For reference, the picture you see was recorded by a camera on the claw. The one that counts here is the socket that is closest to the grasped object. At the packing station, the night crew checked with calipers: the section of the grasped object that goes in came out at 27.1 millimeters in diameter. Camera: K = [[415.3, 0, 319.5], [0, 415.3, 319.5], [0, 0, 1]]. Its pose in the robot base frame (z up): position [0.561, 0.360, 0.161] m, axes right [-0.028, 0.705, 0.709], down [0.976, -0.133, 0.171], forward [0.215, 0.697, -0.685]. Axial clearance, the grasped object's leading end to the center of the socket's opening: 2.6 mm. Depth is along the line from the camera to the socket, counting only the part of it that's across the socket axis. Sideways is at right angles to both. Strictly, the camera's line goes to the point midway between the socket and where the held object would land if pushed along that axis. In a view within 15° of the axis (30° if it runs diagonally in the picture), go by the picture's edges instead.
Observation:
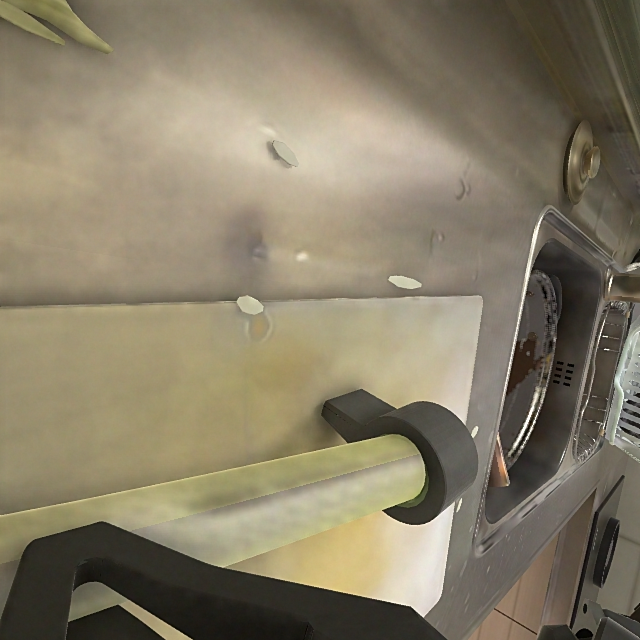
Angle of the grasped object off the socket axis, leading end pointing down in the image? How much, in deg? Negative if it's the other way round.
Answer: 10
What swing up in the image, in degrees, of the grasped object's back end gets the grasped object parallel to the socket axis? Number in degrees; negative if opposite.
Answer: -10
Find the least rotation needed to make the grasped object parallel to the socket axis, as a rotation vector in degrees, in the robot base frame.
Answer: [-6, 0, 9]
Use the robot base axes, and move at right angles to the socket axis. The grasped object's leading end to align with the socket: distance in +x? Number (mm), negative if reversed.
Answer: 4.1
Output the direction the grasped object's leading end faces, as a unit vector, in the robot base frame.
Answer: [0.19, 0.98, 0.10]
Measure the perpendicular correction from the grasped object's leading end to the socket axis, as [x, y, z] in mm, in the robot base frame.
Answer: [4.1, -0.2, -3.1]
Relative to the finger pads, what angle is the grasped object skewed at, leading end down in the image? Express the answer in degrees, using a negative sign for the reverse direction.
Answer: 1
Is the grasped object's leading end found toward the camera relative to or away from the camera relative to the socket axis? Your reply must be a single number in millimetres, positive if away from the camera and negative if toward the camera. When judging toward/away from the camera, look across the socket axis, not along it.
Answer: -5.1
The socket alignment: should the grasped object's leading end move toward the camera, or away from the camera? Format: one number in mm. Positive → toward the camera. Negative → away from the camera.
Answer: -5.1
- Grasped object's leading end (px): (399, 466)
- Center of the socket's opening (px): (396, 470)
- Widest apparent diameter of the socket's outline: 70 px
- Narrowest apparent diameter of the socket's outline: 48 px
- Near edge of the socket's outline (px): (418, 457)
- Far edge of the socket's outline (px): (376, 482)
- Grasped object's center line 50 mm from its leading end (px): (309, 488)
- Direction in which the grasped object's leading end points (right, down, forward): [0.75, 0.08, 0.66]
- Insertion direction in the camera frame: [0.70, -0.09, 0.71]
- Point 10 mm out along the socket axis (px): (382, 478)
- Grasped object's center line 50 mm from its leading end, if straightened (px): (316, 516)
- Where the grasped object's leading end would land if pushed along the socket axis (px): (403, 464)
